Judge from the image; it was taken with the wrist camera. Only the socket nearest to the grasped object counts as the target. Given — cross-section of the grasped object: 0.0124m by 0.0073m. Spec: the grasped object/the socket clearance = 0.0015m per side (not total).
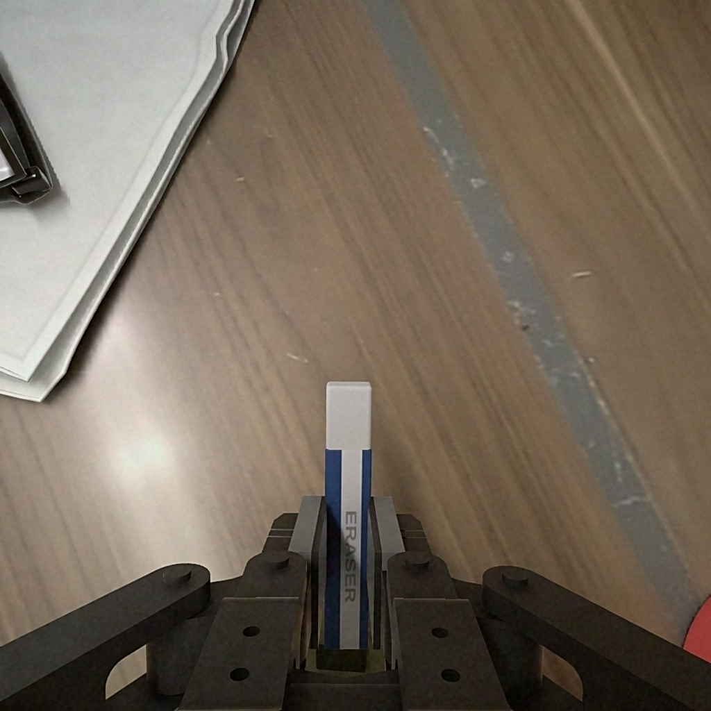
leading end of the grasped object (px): [346, 641]
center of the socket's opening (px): [343, 658]
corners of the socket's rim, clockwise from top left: [316, 644], [368, 647], [372, 673], [316, 669]
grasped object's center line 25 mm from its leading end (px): [347, 559]
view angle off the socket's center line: 53°
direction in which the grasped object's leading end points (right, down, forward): [-0.01, 0.99, 0.14]
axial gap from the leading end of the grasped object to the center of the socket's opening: 3.8 mm
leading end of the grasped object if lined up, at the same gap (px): [345, 645]
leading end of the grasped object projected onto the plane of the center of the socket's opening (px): [344, 653]
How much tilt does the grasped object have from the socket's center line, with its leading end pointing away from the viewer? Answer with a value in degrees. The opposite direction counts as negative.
1
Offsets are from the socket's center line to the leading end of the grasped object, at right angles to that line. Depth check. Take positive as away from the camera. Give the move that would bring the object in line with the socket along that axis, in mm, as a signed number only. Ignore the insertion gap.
-1.9
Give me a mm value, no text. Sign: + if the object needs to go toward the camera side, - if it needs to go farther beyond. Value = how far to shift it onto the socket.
1.9
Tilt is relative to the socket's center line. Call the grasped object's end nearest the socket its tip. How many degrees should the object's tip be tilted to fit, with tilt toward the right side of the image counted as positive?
-7°
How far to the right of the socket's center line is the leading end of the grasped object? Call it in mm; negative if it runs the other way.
0.1
